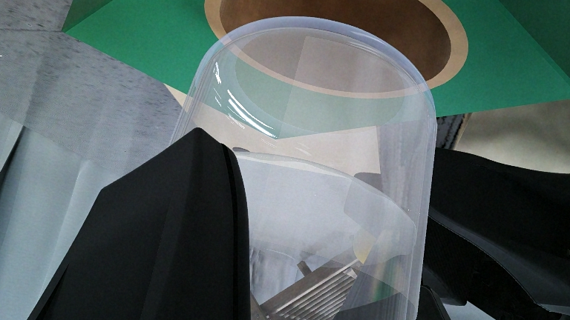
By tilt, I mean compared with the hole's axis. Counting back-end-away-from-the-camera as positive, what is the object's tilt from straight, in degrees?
-11 degrees

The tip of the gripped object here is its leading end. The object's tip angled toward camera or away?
away

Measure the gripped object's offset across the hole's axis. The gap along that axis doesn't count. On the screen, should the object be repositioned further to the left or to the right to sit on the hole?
It should be repositioned further to the right.

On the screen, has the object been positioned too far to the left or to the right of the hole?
It has been positioned too far to the left.

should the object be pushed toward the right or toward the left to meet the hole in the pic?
toward the right

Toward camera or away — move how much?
3.6 mm away from the camera.

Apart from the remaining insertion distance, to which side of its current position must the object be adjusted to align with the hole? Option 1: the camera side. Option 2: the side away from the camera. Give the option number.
2

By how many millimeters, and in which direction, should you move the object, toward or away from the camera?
3.6 mm away from the camera
